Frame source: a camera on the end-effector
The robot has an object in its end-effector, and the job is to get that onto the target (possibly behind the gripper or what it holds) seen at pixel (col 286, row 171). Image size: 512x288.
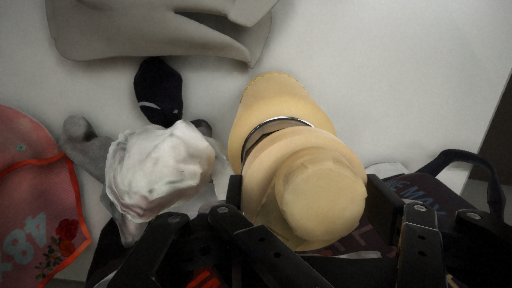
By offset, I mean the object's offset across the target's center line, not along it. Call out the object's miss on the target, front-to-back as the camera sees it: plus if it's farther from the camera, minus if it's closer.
-4.0 mm
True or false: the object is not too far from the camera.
True
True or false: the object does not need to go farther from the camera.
False
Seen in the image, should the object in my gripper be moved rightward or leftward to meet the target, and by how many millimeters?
Leftward, 6.0 mm
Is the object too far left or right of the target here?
right
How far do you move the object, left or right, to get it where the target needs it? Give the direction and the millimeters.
6.0 mm left
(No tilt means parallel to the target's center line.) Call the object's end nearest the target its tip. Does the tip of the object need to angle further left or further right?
Further right
